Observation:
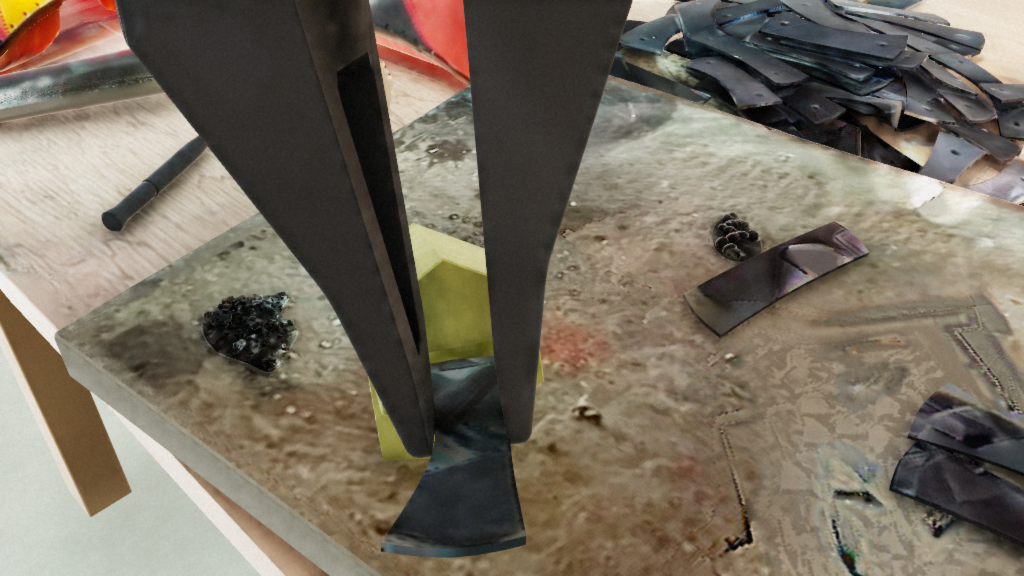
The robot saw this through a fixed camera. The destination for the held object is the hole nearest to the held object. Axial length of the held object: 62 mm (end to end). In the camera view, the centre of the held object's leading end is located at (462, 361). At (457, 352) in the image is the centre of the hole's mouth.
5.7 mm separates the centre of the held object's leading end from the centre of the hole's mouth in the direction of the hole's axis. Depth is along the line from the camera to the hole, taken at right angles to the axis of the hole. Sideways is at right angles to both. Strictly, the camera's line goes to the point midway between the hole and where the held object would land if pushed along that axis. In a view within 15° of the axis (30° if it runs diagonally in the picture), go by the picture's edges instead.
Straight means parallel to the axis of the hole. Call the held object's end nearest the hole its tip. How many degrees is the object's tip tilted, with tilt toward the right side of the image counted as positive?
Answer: 12°

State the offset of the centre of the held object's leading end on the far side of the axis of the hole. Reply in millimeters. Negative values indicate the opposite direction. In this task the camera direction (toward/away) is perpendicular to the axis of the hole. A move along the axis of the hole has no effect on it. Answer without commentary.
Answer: 0.1

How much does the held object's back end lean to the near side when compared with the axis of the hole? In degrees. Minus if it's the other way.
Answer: 0

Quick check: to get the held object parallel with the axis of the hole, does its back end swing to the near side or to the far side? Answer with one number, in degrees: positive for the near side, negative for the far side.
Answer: 0
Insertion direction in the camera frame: [-0.21, -0.21, 0.95]
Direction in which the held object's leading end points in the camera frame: [-0.03, -0.32, 0.95]
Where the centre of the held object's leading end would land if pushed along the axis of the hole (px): (457, 353)
